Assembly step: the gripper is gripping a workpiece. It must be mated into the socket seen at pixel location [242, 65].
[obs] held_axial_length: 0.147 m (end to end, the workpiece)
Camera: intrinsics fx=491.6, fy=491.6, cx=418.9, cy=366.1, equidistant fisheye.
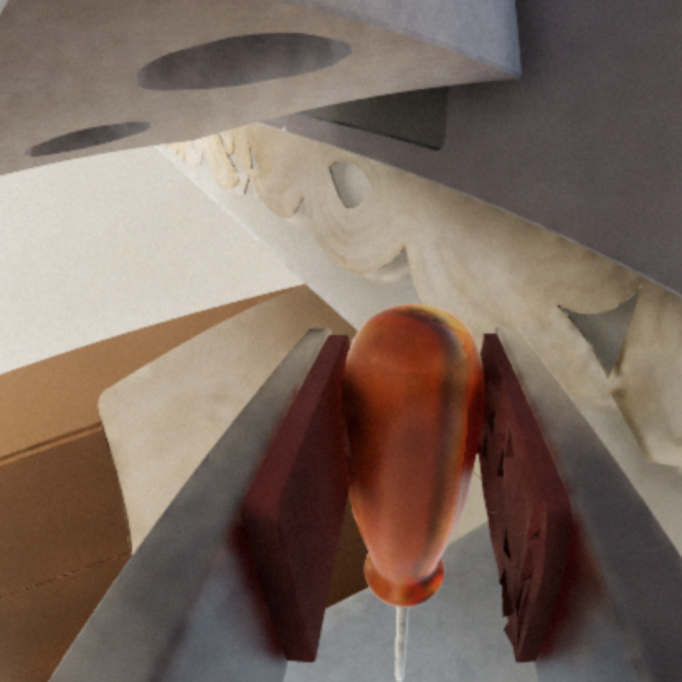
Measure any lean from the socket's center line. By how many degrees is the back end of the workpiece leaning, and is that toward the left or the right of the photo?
4°, toward the left.
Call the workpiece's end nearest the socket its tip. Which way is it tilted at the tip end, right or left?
right
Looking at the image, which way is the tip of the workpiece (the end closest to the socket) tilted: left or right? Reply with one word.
right
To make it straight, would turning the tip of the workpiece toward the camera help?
No
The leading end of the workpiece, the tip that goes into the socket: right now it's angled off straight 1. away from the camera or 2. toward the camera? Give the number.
2
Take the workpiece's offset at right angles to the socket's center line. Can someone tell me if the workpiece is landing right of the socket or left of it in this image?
It's landing right of it.
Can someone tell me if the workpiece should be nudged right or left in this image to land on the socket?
It should be nudged left.
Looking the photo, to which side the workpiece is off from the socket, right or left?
Right
